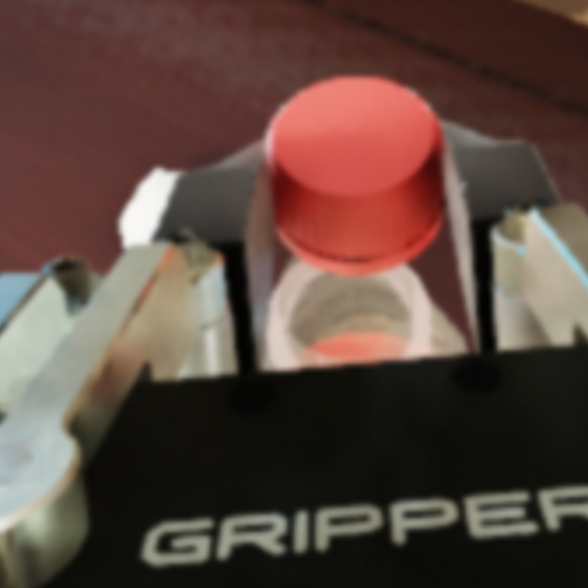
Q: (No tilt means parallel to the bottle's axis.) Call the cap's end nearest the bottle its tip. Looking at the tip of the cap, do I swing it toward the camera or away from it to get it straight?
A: Away
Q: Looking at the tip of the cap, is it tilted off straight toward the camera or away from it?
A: Toward
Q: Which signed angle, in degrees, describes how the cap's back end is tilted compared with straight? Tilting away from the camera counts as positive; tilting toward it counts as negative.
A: +7°
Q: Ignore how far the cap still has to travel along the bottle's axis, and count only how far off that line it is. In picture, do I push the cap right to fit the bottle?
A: No
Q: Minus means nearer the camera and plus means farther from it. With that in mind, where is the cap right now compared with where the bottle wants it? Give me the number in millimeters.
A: +5 mm
